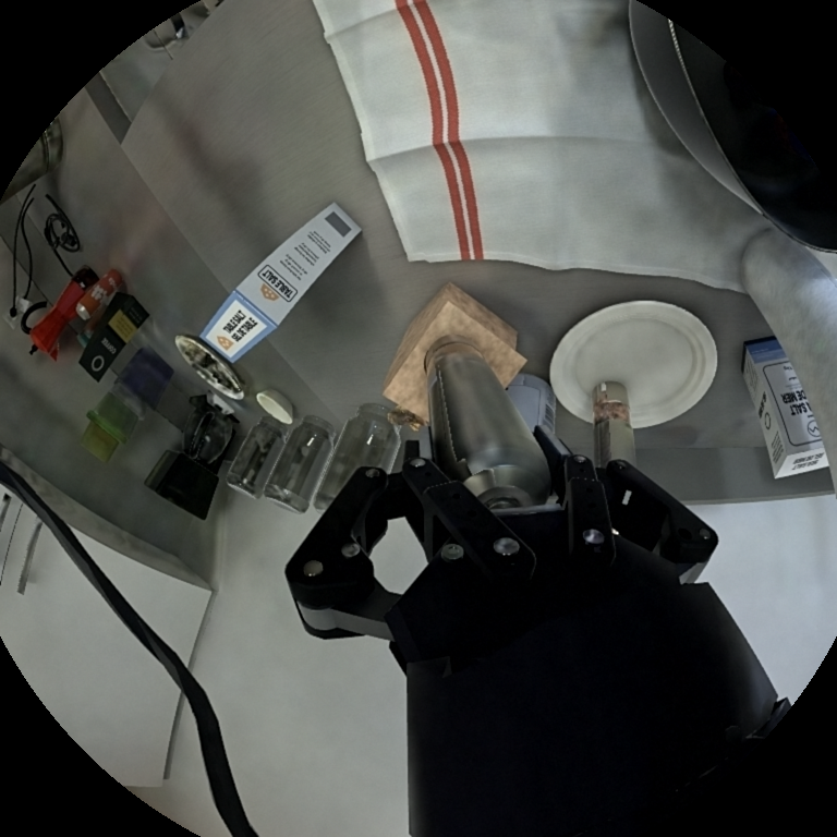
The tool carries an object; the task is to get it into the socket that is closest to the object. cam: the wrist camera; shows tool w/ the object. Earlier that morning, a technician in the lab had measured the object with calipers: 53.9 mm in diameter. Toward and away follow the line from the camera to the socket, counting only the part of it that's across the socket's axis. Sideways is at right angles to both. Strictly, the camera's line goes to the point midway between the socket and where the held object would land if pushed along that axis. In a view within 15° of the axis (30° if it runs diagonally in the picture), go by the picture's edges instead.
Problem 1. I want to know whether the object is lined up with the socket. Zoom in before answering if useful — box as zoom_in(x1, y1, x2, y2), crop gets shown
zoom_in(370, 260, 580, 470)
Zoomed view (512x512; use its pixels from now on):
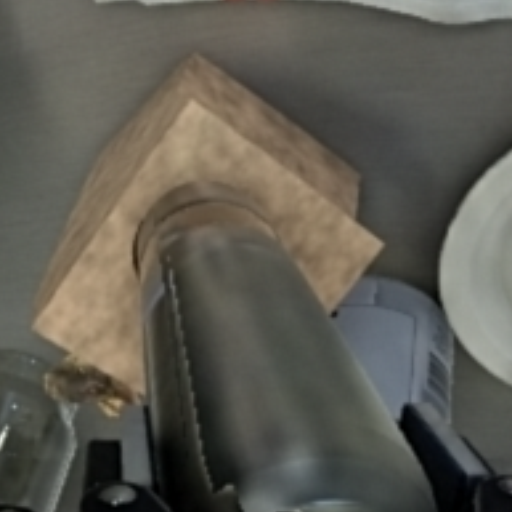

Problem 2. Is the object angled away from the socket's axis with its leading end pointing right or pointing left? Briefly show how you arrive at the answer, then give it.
Leading end at (204, 245)
50 mm back along its center line: (218, 287)
If it were straight, that would be at (228, 284)
The difference has a component of 10.4 px left
At about 2.91 px/mm, that's 10.4 / 2.91 = 3.6 mm
Its tail end leans asin(3.6 / 50) = 4° that way, so its leading end points right
So: Right

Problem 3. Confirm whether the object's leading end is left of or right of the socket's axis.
Right

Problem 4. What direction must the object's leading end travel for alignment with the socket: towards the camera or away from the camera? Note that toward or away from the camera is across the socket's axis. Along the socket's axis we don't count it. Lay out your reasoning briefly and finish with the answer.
Leading end at (204, 245), socket at (202, 253)
Gap along the axis ≈ 2.1 mm
Pushed straight in, it lands at (203, 244)
Its miss has a component of 7.7 px towards the camera
Scale that way ≈ 2.35 px/mm
Offset = 7.7 / 2.35 = 3.3 mm
So: Away

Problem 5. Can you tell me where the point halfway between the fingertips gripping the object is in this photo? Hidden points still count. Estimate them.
(271, 438)

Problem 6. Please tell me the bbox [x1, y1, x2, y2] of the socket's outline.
[132, 184, 270, 319]

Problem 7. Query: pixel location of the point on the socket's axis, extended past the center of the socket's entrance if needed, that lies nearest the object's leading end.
(203, 255)
